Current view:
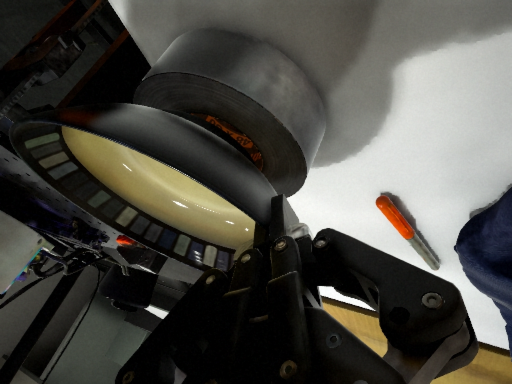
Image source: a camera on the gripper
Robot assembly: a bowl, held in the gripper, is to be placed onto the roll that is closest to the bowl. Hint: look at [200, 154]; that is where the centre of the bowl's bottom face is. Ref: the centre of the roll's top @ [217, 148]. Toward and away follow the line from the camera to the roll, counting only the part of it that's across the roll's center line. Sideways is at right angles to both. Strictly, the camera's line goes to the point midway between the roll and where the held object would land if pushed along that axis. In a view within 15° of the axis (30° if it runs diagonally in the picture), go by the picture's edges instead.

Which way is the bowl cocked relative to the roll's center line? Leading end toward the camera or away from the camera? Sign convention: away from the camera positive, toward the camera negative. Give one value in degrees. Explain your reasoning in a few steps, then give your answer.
If it were straight, the bowl would be seen about 62° from end-on
It's seen about 64° from end-on
Its back end leans 64 - 62 = 2° away from the camera, so its leading end points toward the camera
Answer: -2

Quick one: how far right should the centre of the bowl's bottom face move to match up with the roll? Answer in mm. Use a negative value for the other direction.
+9.3

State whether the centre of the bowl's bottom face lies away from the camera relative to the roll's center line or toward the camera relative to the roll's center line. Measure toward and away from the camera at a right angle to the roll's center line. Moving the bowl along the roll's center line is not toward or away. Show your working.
Leading end at [200, 154], roll at [217, 148]
Gap along the axis ≈ 15.7 mm
Pushed straight on, it lands at [209, 139]
Its miss has a component of 3.9 px toward the camera
Scale that way ≈ 0.65 px/mm
Offset = 3.9 / 0.65 = 6.0 mm
Answer: toward
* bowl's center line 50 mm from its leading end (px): [167, 211]
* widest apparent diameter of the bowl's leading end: 132 px
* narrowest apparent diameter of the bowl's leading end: 58 px
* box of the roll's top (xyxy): [132, 72, 306, 201]
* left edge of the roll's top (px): [132, 99]
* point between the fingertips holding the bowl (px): [278, 211]
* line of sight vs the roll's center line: 60°
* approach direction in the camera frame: [0.38, -0.81, 0.45]
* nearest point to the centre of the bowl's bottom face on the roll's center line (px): [209, 164]
